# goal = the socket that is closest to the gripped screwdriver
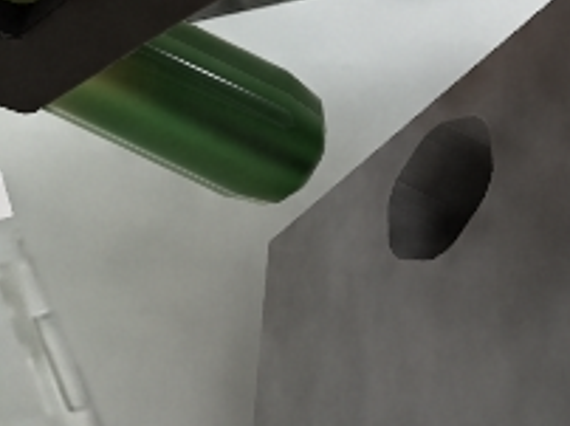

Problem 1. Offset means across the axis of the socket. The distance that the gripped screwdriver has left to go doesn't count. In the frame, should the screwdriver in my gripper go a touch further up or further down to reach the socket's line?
up
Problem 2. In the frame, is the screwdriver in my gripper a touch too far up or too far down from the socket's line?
down
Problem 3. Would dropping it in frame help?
No
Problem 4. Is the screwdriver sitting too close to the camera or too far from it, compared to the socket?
Too close
